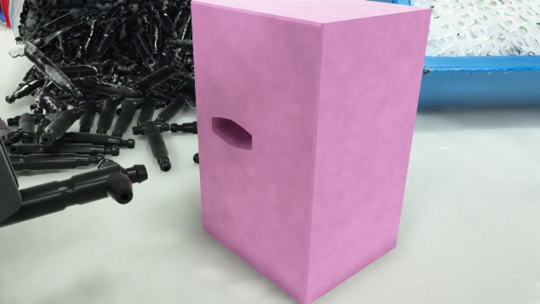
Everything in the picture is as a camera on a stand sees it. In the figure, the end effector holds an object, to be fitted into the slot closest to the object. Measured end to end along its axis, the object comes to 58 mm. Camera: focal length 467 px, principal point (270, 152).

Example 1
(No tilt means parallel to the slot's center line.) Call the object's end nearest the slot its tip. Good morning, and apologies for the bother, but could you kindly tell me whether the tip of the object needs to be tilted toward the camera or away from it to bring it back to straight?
Away
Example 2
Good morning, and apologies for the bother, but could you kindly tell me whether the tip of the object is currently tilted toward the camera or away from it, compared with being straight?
Toward
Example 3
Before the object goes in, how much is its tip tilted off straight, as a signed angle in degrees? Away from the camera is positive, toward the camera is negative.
-11°
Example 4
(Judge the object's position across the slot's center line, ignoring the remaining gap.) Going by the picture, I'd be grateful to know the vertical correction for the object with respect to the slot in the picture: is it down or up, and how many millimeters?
Up, 4 mm
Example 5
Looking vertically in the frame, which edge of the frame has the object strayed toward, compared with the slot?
The bottom edge
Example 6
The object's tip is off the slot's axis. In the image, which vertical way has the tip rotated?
Down
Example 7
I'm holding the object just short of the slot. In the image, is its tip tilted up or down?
Down
